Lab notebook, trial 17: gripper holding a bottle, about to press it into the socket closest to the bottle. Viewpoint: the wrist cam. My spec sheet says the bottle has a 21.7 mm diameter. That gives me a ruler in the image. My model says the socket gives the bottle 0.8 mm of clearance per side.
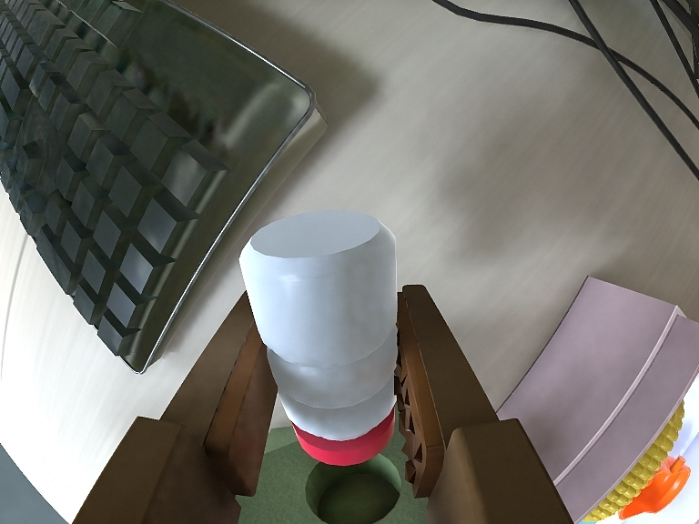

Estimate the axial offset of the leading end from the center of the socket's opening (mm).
18.7
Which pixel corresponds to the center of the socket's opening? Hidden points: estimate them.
(352, 486)
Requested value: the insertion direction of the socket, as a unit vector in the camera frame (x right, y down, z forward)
[0.14, 0.91, 0.39]
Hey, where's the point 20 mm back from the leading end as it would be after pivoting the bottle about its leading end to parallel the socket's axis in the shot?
(328, 357)
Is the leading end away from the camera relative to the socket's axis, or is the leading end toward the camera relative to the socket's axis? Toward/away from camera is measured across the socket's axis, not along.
away
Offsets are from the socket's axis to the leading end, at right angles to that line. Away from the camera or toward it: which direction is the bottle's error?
Away from the camera.
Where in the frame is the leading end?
(345, 426)
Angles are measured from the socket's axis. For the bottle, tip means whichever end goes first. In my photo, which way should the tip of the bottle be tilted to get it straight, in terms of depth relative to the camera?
Toward the camera
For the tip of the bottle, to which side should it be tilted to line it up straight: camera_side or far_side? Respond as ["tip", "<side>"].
["tip", "camera_side"]
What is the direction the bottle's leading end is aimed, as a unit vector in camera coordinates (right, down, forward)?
[0.09, 0.90, 0.43]
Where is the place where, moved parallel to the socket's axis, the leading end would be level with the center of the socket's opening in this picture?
(356, 468)
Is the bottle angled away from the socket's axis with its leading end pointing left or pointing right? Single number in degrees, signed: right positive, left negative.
-2
